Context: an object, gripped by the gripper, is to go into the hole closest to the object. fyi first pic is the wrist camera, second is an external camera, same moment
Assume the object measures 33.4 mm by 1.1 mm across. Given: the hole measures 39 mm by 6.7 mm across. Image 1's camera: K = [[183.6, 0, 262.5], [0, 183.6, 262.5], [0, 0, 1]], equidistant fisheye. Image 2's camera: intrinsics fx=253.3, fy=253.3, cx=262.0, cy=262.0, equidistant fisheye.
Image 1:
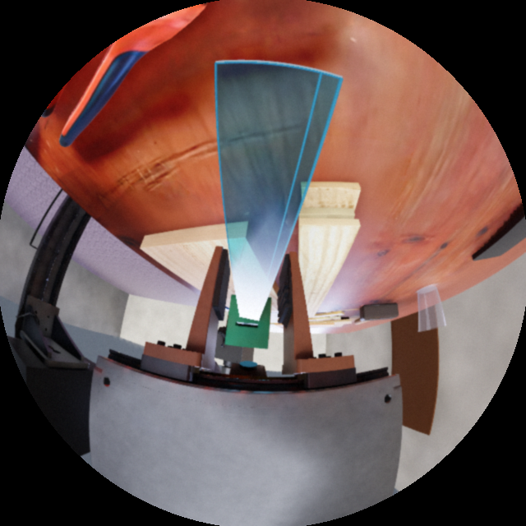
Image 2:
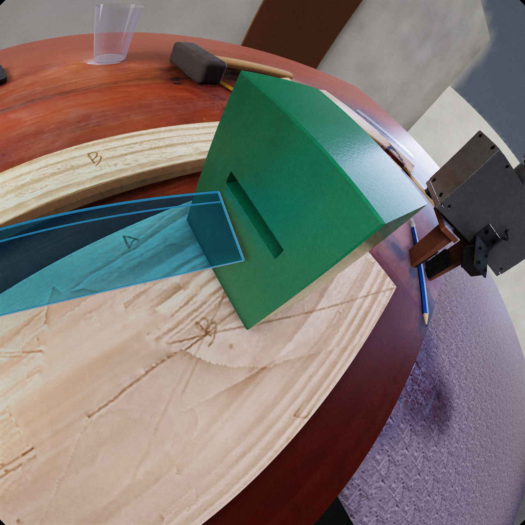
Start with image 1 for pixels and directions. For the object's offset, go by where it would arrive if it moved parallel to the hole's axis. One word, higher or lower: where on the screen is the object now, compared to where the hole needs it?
higher

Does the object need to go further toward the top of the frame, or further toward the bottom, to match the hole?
Further toward the bottom

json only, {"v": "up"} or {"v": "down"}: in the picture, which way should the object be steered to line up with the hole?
{"v": "down"}

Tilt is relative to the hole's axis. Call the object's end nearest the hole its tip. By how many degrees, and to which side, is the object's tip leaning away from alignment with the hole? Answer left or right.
8 degrees, left

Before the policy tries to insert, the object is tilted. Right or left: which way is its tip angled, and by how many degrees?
Left, 8 degrees

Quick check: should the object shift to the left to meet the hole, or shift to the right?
It should shift to the left.

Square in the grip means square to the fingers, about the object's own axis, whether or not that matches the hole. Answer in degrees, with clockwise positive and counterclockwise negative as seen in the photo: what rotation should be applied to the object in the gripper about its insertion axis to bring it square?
-8°

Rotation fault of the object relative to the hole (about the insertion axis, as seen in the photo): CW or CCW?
CW
